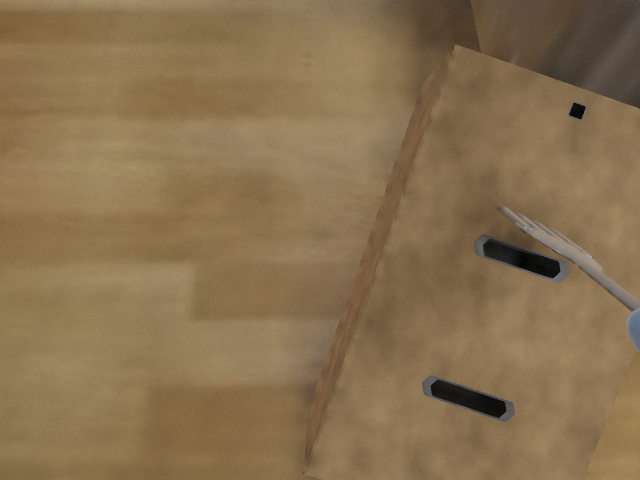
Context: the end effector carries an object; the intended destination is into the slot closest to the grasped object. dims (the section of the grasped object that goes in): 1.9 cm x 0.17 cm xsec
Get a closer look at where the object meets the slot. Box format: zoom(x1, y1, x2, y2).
zoom(370, 120, 640, 390)
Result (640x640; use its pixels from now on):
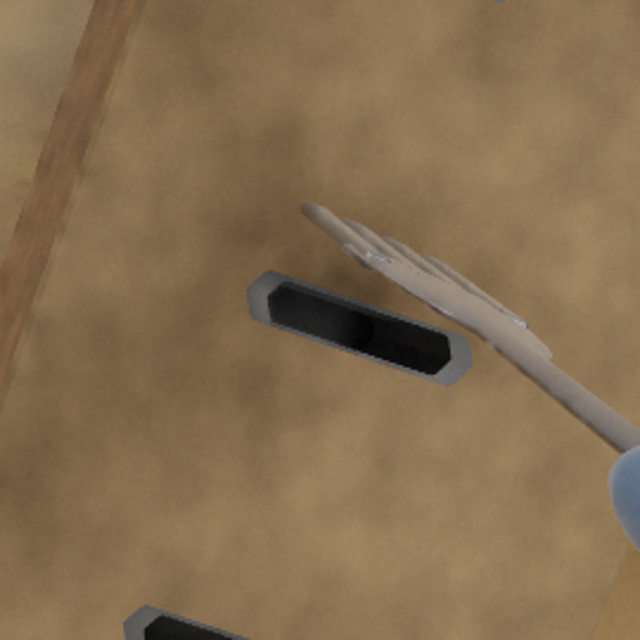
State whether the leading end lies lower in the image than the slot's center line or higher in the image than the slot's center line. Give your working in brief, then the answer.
Leading end at (371, 236), slot at (359, 328)
Gap along the axis ≈ 2.9 mm
Pushed straight in, it lands at (360, 235)
Its miss has a component of 91.4 px toward the top of the picture
Scale that way ≈ 8.92 px/mm
Offset = 91.4 / 8.92 = 10.2 mm
Answer: higher
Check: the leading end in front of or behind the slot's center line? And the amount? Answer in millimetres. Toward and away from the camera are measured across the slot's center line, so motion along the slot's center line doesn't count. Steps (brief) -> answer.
Leading end at (371, 236), slot at (359, 328)
Gap along the axis ≈ 2.9 mm
Pushed straight in, it lands at (360, 235)
Its miss has a component of 19.9 px toward the viewer
Scale that way ≈ 8.86 px/mm
Offset = 19.9 / 8.86 = 2.2 mm
Answer: 2.2 mm in front
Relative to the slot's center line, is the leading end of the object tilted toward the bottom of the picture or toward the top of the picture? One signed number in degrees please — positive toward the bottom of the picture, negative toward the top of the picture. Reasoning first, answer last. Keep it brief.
Leading end at (371, 236)
30 mm back along its center line: (494, 336)
If it were straight, that would be at (524, 250)
The difference has a component of 89.4 px toward the bottom of the picture
At about 12.02 px/mm, that's 89.4 / 12.02 = 7.4 mm
Its tail end leans asin(7.4 / 30) = 14° that way, so its leading end points toward the top of the picture
Answer: -14
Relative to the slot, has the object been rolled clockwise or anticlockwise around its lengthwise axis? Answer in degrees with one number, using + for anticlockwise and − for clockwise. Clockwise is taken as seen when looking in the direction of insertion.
-5
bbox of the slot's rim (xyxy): [267, 283, 450, 373]
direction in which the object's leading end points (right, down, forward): [0.06, -0.32, 0.95]
